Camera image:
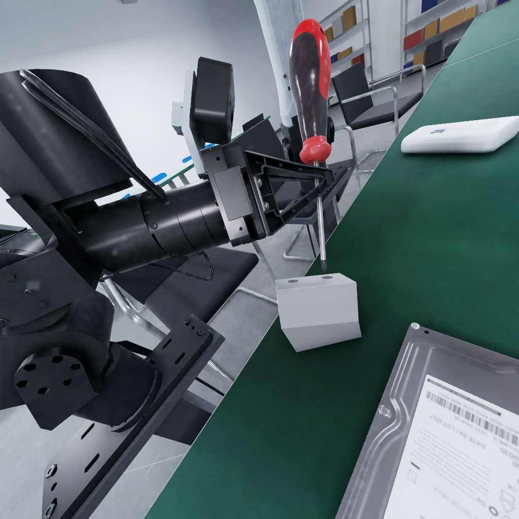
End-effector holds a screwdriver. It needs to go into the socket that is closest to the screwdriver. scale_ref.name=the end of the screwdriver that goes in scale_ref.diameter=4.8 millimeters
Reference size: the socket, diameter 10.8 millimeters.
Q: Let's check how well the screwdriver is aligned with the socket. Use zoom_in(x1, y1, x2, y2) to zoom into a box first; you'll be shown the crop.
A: zoom_in(270, 230, 370, 330)
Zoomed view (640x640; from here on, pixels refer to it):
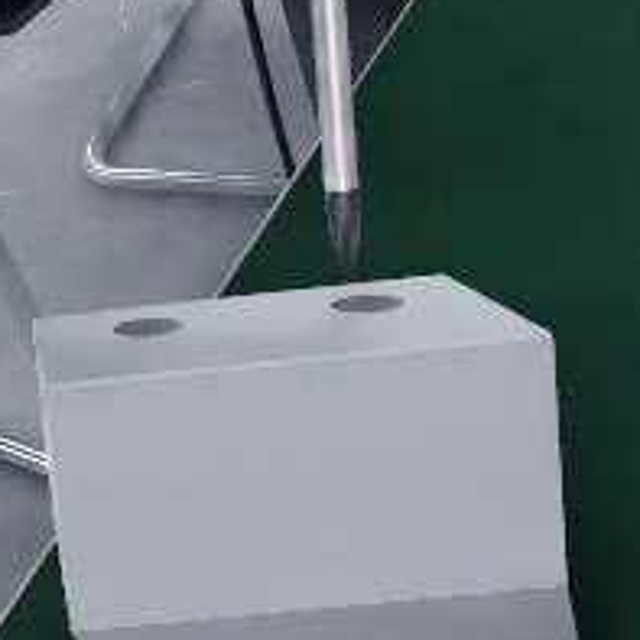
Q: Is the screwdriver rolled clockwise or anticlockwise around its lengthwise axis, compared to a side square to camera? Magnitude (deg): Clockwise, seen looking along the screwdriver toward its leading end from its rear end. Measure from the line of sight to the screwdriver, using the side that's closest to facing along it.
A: Hard to tell from this view: somewhere between 9° anticlockwise and 55° anticlockwise. A closer look or another angle would help.
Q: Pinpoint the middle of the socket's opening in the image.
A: [366, 303]
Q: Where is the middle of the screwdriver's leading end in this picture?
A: [348, 280]
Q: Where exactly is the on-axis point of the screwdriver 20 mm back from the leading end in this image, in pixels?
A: [339, 148]
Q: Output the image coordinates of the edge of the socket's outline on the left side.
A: [329, 305]
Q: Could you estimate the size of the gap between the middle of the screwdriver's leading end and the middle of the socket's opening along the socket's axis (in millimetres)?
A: 4.4
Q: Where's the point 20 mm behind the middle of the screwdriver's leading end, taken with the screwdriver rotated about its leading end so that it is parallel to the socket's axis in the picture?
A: [338, 148]
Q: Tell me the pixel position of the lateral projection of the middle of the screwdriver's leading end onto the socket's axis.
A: [364, 275]
